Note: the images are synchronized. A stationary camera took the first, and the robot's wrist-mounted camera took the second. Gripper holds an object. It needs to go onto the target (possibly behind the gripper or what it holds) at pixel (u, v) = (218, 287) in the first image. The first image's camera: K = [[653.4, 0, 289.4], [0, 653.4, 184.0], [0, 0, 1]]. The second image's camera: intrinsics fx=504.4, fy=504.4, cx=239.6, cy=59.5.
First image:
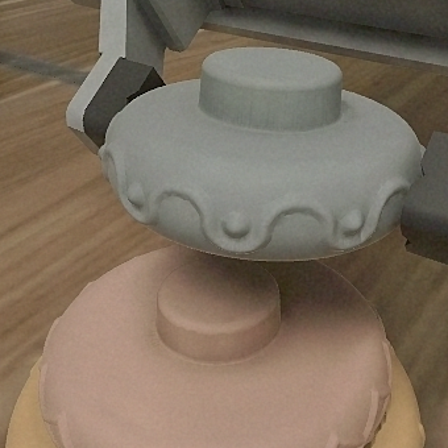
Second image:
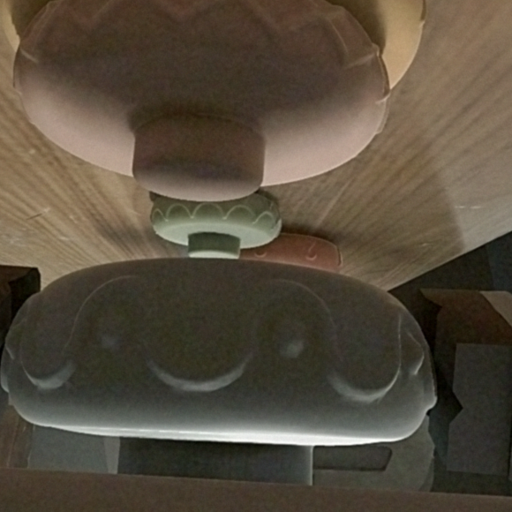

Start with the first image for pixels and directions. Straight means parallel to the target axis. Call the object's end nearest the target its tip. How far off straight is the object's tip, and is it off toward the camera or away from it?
4°, toward the camera
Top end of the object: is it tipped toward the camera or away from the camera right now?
away
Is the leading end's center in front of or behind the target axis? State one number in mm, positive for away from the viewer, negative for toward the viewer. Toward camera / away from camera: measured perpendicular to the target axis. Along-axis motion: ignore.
2
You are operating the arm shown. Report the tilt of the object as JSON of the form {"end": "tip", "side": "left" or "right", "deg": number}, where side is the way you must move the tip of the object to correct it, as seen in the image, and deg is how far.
{"end": "tip", "side": "right", "deg": 3}
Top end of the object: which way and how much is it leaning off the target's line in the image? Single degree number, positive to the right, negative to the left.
3°
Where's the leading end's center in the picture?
(264, 194)
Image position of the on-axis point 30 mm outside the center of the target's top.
(216, 160)
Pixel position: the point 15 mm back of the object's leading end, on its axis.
(268, 123)
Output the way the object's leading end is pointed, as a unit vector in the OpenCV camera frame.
[-0.08, 0.91, 0.41]
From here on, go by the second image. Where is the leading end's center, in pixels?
(223, 300)
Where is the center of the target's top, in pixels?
(197, 184)
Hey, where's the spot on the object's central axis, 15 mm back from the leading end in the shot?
(217, 413)
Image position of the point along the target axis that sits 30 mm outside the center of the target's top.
(181, 362)
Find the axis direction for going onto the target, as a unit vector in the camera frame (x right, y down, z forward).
[0.04, -0.85, 0.53]
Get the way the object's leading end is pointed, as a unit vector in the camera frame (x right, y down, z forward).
[0.04, -0.80, 0.60]
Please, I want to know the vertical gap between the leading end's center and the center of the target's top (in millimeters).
21 mm
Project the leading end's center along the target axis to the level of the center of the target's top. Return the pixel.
(230, 173)
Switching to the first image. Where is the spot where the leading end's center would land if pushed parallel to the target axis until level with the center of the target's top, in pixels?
(262, 280)
